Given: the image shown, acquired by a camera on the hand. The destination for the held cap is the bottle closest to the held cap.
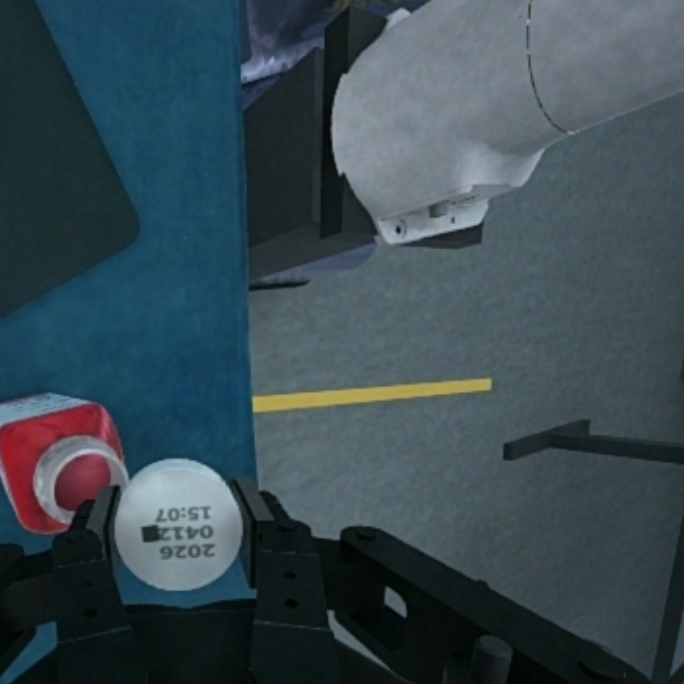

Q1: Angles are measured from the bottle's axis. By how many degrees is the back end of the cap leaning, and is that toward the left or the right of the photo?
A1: 25°, toward the left.
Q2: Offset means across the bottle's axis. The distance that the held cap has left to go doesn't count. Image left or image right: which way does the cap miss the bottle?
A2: Image right
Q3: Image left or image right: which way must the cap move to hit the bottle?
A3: Image left
